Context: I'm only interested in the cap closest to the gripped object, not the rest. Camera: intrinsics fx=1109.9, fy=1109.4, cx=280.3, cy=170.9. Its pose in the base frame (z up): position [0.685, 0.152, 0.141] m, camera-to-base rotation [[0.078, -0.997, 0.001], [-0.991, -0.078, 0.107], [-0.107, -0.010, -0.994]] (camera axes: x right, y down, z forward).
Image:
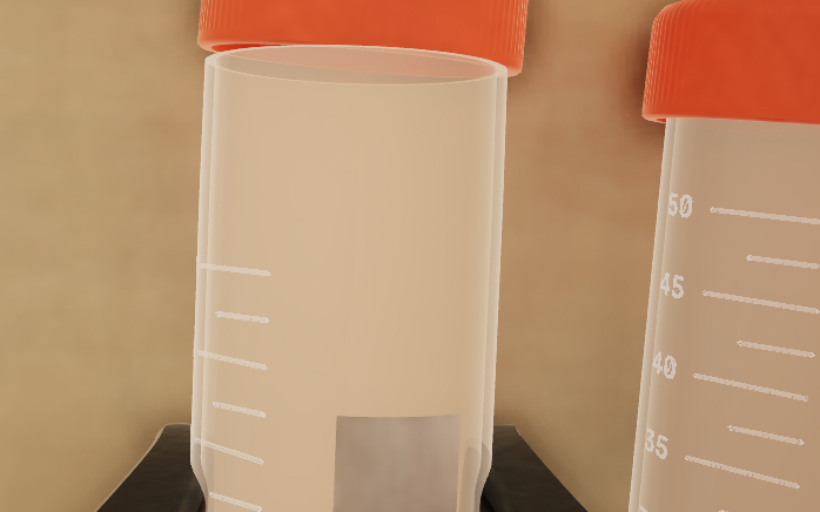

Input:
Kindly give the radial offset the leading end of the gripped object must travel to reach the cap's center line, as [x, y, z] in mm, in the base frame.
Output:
[0.3, 0.3, -10.1]
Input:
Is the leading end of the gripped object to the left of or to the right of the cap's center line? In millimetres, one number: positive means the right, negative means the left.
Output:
-0.2
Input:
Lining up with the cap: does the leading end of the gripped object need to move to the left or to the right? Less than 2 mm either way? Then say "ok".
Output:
ok
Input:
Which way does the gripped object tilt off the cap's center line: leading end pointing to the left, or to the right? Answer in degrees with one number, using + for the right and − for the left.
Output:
-3.0
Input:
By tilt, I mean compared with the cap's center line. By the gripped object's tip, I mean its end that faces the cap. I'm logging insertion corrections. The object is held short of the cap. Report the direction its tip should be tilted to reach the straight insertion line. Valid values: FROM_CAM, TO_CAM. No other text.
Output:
TO_CAM
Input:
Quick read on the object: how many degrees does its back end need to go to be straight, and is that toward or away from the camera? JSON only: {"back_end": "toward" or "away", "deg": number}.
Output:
{"back_end": "away", "deg": 3.6}
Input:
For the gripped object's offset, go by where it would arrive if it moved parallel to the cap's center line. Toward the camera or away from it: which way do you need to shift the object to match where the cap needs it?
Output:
Away
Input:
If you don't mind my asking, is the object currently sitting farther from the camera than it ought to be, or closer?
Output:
closer
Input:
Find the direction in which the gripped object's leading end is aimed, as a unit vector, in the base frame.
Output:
[1.00, 0.04, -0.03]
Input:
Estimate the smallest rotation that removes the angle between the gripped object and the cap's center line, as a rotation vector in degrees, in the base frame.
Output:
[0, -3, -3]
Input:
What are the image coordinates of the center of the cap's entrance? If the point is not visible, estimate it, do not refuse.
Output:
(357, 61)
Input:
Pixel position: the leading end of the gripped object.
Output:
(354, 67)
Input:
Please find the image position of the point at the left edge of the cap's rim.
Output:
(210, 48)
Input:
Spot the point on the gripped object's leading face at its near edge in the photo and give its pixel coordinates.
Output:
(356, 45)
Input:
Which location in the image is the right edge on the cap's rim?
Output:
(507, 74)
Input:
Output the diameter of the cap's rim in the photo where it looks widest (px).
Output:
298
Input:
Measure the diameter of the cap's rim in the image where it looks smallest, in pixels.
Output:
22
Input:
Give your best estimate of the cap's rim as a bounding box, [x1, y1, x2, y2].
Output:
[210, 43, 508, 76]
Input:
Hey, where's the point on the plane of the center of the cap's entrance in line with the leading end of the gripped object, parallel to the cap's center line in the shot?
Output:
(356, 54)
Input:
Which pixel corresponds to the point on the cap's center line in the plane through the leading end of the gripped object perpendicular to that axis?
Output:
(356, 73)
